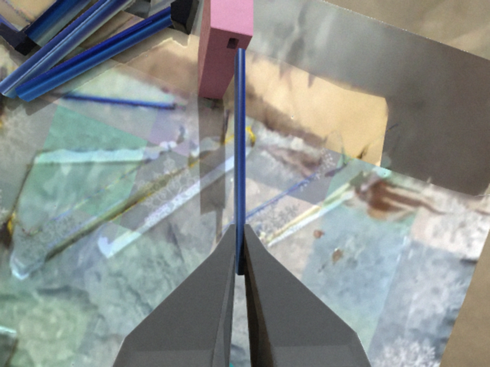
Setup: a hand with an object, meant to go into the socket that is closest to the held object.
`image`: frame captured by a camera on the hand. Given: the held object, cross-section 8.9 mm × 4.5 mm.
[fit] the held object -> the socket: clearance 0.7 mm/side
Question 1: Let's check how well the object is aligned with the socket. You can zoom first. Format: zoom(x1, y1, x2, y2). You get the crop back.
zoom(180, 0, 290, 110)
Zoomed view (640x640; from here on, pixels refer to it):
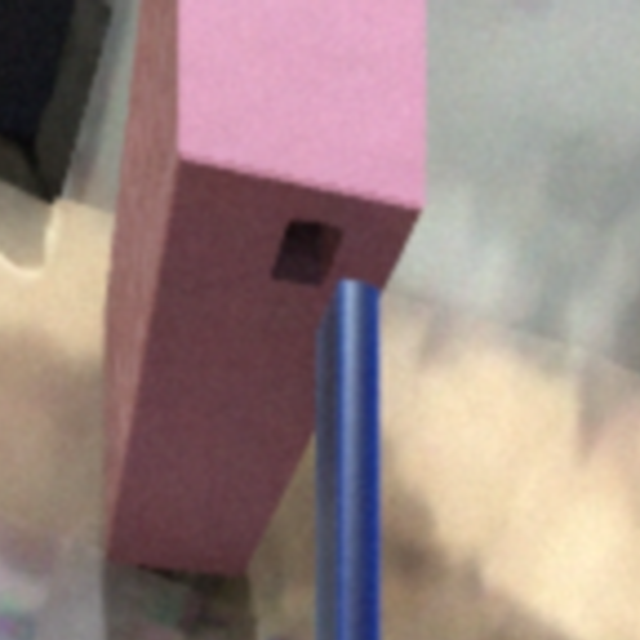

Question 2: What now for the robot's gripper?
Tilt the object's rear end 6° to the far side, pivoting on its leading end. Turn it 3° counterclockwise, as seen from its rear end. Shift the object 4.3 mm left and 1.9 mm to the far side. Then push it straight in.

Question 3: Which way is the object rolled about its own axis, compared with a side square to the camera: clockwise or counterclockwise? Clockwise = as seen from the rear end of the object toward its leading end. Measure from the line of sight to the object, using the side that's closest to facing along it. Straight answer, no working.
Clockwise
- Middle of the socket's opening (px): (306, 253)
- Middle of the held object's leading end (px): (347, 309)
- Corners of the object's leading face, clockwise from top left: (340, 274), (382, 285), (354, 342), (314, 333)
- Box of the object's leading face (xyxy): [314, 274, 382, 342]
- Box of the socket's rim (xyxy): [269, 216, 346, 288]
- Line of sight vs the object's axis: 53°
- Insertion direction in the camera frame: [0.00, -1.00, -0.02]
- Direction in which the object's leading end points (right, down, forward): [0.00, -1.00, 0.08]
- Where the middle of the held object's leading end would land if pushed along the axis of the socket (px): (347, 243)
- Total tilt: 6°
